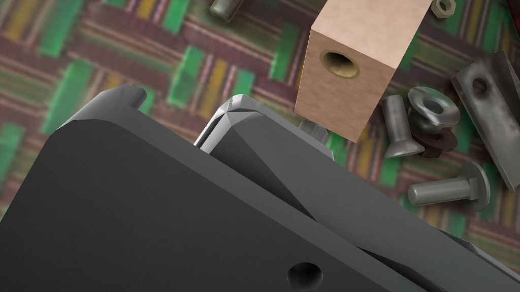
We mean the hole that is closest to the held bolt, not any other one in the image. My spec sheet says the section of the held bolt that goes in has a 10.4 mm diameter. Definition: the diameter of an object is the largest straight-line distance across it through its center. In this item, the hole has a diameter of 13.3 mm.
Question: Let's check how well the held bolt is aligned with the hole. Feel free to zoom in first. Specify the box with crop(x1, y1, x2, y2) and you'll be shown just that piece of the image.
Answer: crop(290, 30, 430, 170)
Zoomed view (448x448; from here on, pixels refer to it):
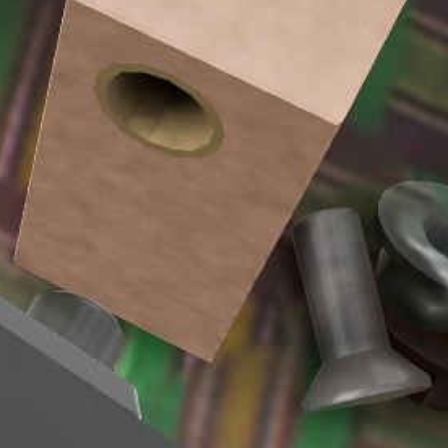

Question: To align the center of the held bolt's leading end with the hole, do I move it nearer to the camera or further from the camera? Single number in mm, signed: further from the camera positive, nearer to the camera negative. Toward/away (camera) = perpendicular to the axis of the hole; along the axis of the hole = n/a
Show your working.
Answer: Leading end at [84, 313], hole at [158, 111]
Gap along the axis ≈ 29.1 mm
Pushed straight in, it lands at [206, 96]
Its miss has a component of 36.5 px nearer to the camera
Scale that way ≈ 4.94 px/mm
Offset = 36.5 / 4.94 = 7.4 mm
=> 7.4
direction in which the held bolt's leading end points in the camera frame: [0.49, -0.81, 0.32]
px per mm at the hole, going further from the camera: 4.8
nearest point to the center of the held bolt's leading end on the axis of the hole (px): [38, 320]
